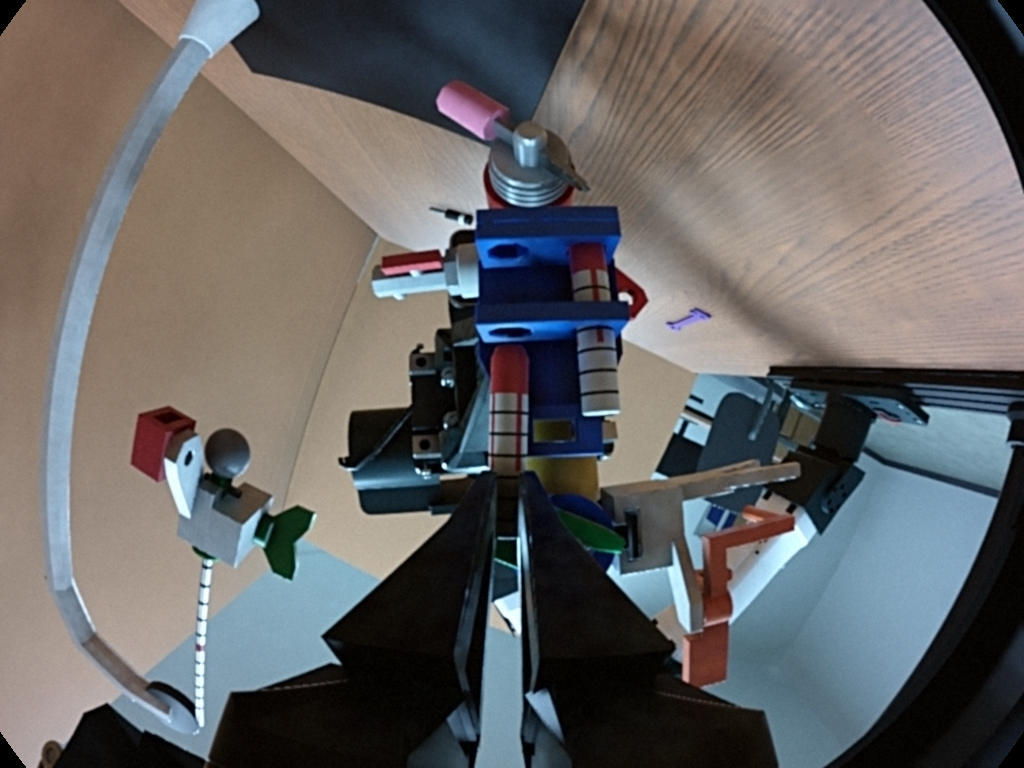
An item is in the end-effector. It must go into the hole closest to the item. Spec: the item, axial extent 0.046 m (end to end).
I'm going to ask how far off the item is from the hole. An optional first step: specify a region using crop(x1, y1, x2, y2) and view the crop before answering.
crop(400, 270, 620, 490)
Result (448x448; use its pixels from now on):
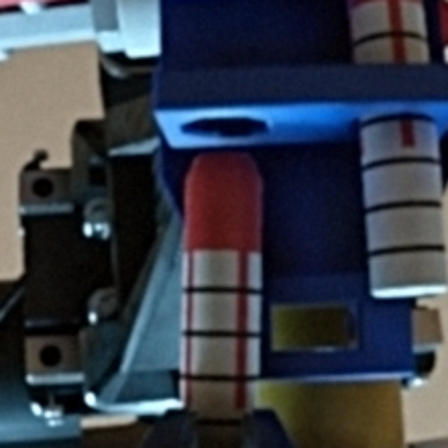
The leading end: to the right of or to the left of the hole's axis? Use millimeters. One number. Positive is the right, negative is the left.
0
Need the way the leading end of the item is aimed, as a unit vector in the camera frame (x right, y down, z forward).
[0.02, -0.99, 0.13]
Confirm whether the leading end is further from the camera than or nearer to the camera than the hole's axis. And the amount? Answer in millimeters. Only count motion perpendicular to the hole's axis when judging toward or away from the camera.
further, 3 mm
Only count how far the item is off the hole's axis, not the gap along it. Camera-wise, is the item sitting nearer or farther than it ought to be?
farther
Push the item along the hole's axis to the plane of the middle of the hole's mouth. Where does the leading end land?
(223, 132)
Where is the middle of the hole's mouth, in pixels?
(225, 126)
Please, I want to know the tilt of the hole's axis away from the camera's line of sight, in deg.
76°
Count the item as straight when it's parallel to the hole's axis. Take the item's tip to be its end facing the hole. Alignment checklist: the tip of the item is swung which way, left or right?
right
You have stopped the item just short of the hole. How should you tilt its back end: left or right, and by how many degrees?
Right, 4°
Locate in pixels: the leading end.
(224, 156)
